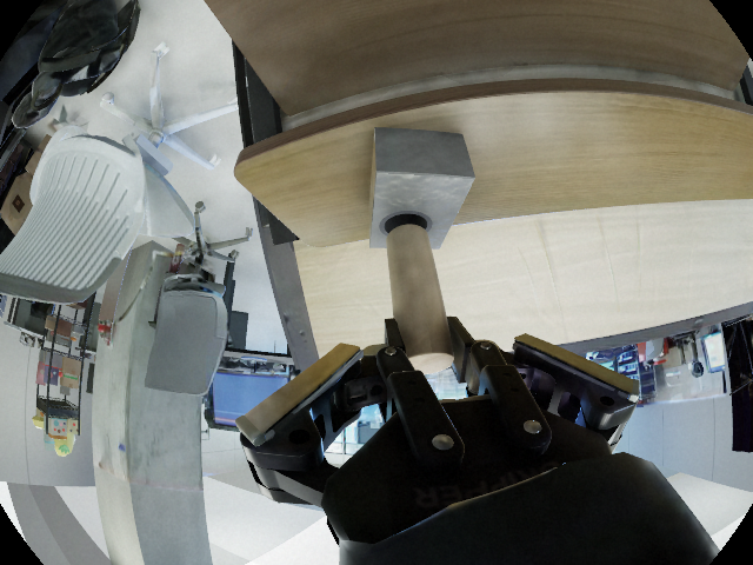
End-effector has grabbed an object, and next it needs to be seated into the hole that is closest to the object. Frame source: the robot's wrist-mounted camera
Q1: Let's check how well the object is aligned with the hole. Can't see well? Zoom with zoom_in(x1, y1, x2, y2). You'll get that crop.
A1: zoom_in(300, 190, 520, 410)
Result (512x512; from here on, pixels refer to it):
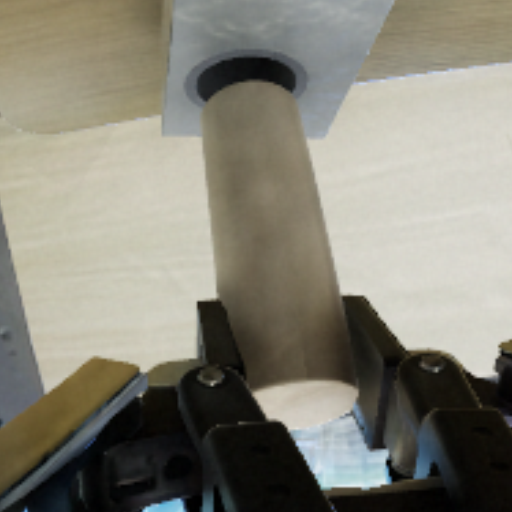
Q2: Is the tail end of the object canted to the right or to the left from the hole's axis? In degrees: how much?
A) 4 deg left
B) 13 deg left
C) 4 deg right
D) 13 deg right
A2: C
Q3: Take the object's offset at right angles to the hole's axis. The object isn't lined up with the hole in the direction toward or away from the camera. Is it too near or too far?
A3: Too near
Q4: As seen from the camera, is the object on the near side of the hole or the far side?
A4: near
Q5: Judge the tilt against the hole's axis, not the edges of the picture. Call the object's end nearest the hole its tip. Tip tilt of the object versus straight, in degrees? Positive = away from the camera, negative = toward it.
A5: +16°
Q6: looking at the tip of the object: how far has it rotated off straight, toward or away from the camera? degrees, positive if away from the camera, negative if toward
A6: +16°
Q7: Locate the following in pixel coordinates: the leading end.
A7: (249, 116)
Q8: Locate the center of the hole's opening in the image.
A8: (246, 85)
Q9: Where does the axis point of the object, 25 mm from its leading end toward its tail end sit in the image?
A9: (260, 181)
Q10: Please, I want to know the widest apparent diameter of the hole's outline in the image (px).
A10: 101 px
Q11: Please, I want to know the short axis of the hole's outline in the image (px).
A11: 54 px
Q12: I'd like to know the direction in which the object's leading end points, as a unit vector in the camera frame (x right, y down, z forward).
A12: [-0.05, -0.79, 0.61]
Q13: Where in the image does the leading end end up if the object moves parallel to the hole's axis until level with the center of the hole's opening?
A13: (246, 80)
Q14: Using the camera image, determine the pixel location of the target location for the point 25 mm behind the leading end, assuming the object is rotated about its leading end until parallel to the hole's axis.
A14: (255, 195)
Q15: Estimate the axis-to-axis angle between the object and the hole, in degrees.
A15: 16 deg
